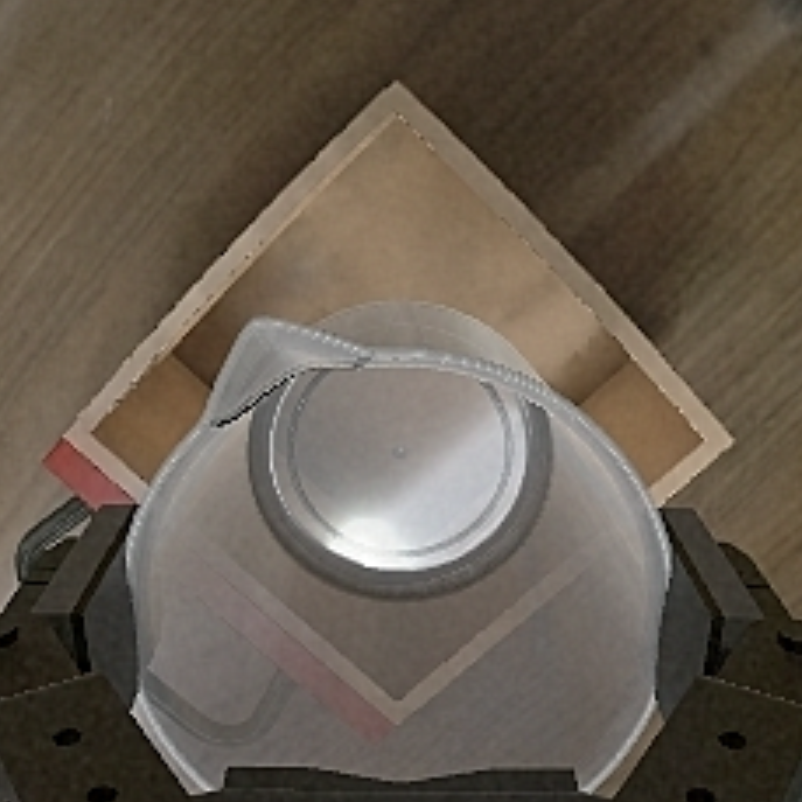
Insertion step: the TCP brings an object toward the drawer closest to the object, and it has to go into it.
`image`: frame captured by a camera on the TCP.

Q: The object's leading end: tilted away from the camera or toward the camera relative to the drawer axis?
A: Away

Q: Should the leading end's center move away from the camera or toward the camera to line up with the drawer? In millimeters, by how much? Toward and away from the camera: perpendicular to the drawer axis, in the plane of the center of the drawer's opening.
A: Toward, 1 mm

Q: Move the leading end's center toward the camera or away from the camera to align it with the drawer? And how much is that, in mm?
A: Toward, 1 mm

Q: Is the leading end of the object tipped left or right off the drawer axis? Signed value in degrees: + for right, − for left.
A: 0

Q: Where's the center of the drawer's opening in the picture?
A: (395, 430)

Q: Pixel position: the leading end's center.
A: (400, 450)

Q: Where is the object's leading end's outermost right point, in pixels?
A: (536, 459)

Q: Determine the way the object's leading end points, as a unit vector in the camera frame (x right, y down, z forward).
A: [0.02, -0.42, 0.91]

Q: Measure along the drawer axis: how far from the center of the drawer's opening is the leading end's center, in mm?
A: Can't tell exactly at this size: about 0 to 15 mm. A closer look would help.

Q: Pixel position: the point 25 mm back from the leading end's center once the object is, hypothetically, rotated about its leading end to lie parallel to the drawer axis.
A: (398, 489)

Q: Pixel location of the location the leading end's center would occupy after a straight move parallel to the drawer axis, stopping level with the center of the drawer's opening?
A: (400, 435)
